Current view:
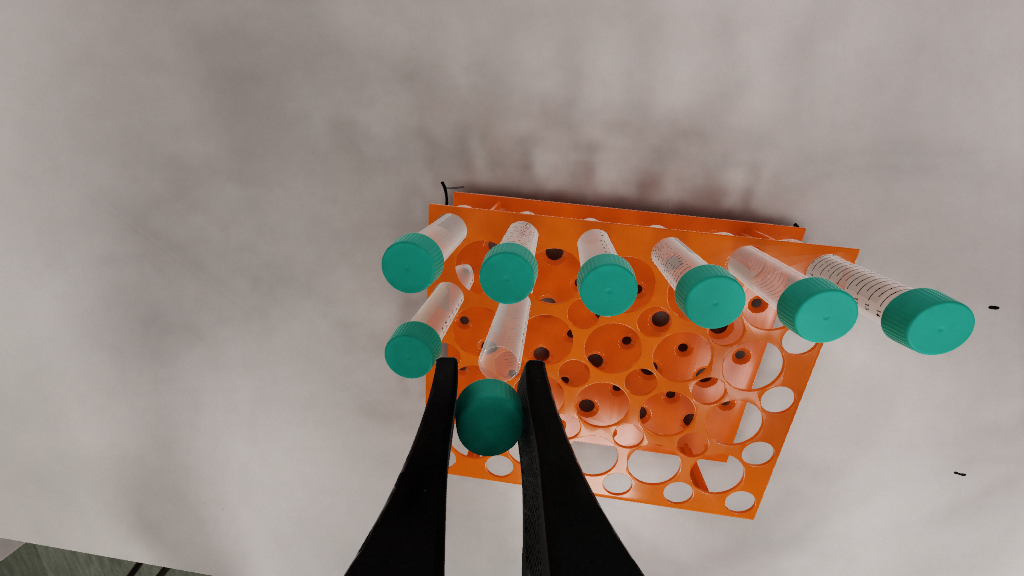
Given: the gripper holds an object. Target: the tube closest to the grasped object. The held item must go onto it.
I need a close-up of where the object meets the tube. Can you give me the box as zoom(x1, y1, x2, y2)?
zoom(400, 310, 540, 450)
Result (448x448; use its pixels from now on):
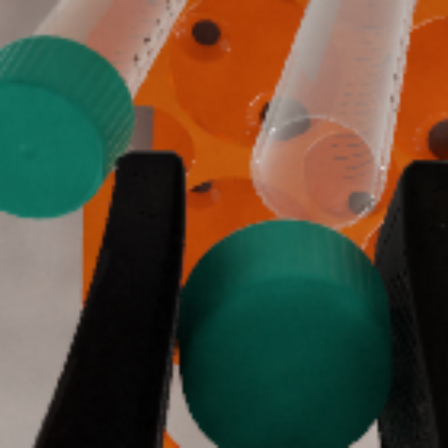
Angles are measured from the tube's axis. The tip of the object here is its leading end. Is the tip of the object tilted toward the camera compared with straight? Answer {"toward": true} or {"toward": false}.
{"toward": false}
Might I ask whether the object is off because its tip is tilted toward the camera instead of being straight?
No
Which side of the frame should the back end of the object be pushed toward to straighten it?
Left
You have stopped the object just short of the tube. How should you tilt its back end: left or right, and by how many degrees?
Left, 10°
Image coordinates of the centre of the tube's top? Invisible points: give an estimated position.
[318, 171]
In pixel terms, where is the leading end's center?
[283, 317]
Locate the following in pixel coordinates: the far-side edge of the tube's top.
[303, 228]
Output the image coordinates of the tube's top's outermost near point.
[333, 112]
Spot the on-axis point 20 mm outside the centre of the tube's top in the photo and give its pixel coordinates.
[292, 267]
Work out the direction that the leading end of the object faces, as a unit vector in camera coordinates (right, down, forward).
[-0.10, -0.19, 0.98]
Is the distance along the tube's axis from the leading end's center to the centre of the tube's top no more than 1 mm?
No
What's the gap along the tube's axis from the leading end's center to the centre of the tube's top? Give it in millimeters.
28.4 mm
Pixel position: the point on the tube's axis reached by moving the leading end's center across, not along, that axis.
[280, 315]
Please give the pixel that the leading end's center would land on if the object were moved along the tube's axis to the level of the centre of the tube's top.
[320, 172]
